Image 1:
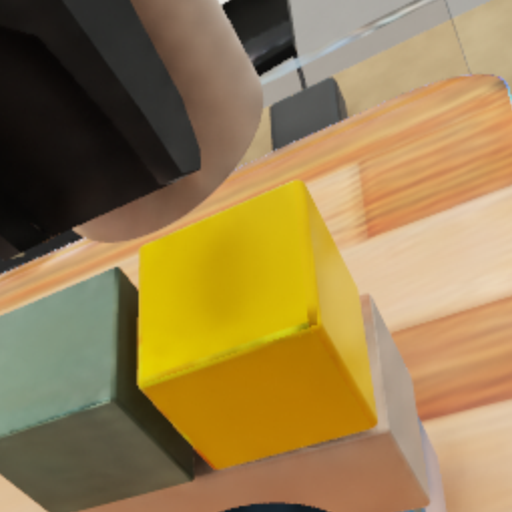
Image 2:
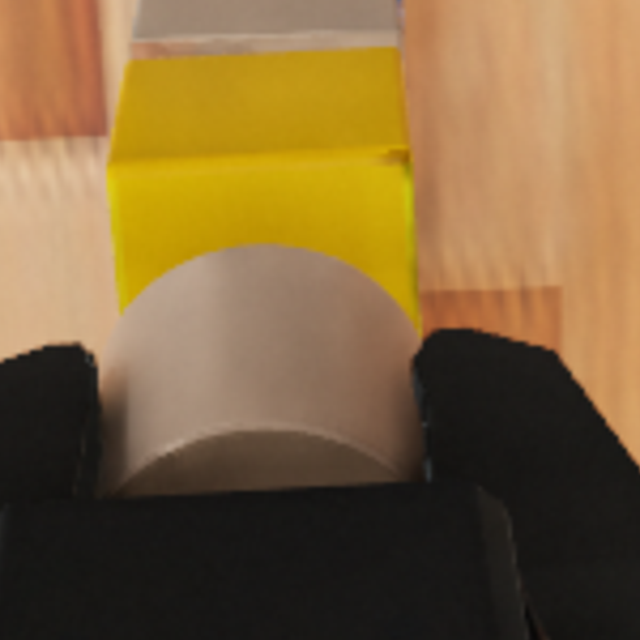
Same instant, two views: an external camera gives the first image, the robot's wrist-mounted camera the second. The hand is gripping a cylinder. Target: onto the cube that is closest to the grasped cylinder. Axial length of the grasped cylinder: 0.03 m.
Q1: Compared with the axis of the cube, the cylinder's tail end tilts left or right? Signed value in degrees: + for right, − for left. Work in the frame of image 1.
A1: -1
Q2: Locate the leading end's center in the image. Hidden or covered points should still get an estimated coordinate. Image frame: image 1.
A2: (158, 152)
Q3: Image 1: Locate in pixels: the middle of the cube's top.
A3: (217, 280)
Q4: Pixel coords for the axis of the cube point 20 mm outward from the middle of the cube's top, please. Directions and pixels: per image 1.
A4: (155, 189)
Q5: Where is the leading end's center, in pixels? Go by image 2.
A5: (264, 389)
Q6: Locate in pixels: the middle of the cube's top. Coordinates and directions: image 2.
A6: (268, 292)
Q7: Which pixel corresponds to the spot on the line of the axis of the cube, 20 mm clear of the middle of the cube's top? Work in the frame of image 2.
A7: (267, 393)
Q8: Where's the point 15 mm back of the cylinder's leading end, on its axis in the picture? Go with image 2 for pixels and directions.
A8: (264, 482)
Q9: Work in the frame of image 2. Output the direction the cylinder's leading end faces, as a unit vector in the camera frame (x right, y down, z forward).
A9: [-0.07, -0.38, 0.92]
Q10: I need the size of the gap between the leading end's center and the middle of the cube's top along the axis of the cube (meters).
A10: 0.0250 m
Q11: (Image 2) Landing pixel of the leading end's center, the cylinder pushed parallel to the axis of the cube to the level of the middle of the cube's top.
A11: (265, 262)
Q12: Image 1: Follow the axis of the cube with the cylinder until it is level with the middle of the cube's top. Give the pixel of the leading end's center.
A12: (237, 271)
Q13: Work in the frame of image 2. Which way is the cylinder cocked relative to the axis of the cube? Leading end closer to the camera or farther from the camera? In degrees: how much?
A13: Closer, 1 degree
